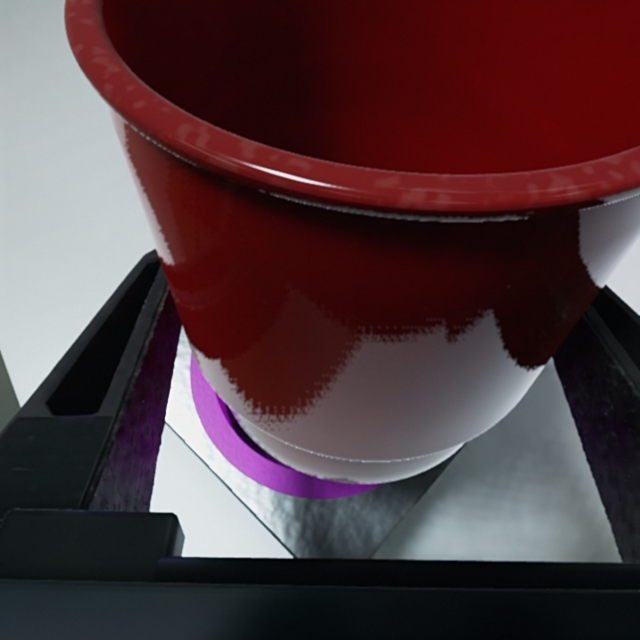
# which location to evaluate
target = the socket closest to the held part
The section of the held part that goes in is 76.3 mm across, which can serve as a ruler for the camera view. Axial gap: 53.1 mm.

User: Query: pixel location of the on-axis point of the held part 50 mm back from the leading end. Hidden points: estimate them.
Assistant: [375, 205]
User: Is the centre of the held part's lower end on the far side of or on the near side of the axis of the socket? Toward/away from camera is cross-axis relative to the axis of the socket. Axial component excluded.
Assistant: near side
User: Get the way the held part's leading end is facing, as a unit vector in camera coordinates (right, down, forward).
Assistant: [-0.02, 0.58, 0.81]
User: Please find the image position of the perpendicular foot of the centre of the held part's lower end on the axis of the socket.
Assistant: [323, 302]
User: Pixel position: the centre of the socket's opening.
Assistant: [320, 361]
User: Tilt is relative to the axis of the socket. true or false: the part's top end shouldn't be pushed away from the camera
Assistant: true
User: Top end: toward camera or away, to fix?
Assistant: toward
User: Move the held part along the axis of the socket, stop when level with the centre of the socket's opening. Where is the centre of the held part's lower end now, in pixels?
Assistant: [343, 400]
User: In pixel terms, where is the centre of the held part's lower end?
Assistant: [354, 352]
